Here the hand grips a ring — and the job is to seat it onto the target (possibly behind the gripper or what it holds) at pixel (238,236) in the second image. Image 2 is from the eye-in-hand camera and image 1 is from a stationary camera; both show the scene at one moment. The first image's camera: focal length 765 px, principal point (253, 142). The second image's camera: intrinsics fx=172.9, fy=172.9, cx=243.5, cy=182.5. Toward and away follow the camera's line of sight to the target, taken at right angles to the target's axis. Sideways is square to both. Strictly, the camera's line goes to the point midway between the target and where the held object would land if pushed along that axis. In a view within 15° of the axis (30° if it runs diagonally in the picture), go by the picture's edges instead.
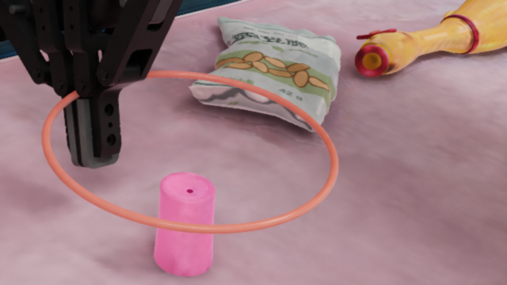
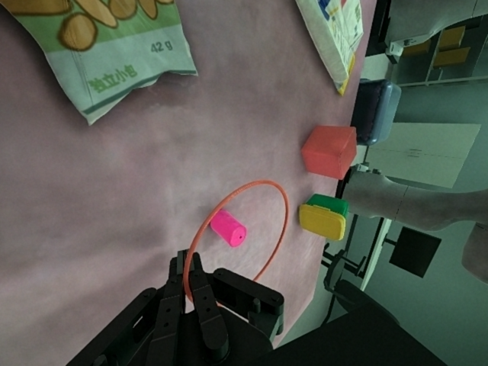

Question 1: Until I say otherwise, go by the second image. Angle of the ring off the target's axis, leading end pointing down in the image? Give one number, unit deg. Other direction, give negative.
-1

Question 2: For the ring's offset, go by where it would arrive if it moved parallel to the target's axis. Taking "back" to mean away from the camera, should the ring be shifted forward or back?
back

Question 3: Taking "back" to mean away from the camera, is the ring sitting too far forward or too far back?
too far forward

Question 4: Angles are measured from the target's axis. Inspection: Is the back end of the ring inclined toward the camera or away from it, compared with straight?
The back end is inclined 2° away from the camera.

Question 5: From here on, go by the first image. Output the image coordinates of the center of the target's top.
(188, 186)

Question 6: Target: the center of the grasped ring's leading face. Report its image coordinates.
(193, 143)

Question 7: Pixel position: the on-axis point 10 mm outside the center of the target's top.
(190, 169)

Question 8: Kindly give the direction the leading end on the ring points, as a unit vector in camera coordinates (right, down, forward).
[-0.15, 0.84, 0.51]

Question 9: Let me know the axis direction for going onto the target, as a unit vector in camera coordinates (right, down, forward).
[-0.17, 0.86, 0.48]

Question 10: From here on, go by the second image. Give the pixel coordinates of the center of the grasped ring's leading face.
(246, 243)

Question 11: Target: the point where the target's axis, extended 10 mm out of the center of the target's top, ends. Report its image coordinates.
(244, 241)

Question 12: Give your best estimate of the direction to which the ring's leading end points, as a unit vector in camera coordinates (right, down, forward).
[-0.68, -0.31, 0.67]

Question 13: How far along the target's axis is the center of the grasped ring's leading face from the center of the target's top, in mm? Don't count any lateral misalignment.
20.2 mm

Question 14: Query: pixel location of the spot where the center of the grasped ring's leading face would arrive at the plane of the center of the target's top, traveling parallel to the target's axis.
(235, 234)

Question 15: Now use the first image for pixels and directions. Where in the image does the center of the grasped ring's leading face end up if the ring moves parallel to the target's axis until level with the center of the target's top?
(188, 177)
